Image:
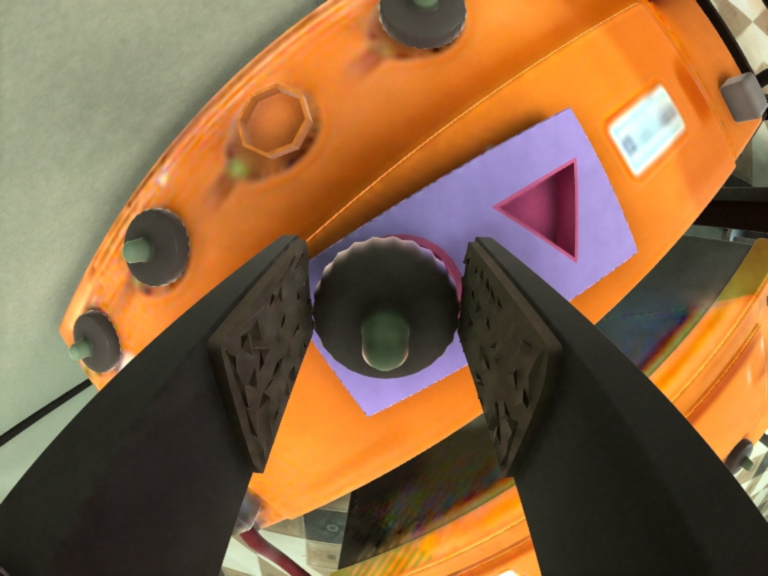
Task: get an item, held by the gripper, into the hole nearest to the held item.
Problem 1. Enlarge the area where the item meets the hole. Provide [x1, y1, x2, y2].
[260, 140, 510, 390]
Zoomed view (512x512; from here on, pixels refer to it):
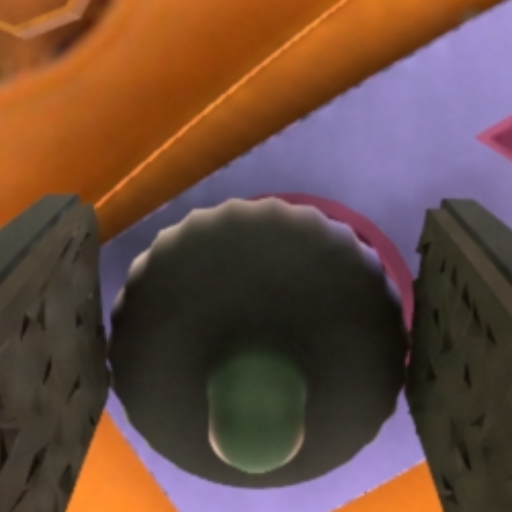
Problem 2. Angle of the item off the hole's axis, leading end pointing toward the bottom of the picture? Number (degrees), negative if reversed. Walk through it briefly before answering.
Leading end at x=258, y=335
20 mm back along its center line: x=256, y=422
If it were straight, that would be at x=251, y=385
The difference has a component of 37.6 px toward the bottom of the picture
At about 9.58 px/mm, that's 37.6 / 9.58 = 3.9 mm
Its tail end leans asin(3.9 / 20) = 11° that way, so its leading end points toward the top of the picture
So: -11
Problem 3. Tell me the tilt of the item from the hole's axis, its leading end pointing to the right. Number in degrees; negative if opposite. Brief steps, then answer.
Leading end at x=258, y=335
20 mm back along its center line: x=256, y=422
If it were straight, that would be at x=251, y=385
The difference has a component of 4.9 px to the right
At about 10.22 px/mm, that's 4.9 / 10.22 = 0.5 mm
Its tail end leans asin(0.5 / 20) = 1° that way, so its leading end points to the left
So: -1
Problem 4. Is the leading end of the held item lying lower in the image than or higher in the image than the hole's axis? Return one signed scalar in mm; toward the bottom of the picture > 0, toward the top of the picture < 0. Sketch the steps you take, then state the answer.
Leading end at x=258, y=335, hole at x=286, y=329
Gap along the axis ≈ 22.7 mm
Pushed straight in, it lands at x=263, y=299
Its miss has a component of 30.2 px toward the top of the picture
Scale that way ≈ 6.23 px/mm
Offset = 30.2 / 6.23 = 4.8 mm
So: -4.8
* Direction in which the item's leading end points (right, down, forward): [0.02, -0.39, 0.92]
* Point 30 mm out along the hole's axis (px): x=287, y=391
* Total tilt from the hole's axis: 11°
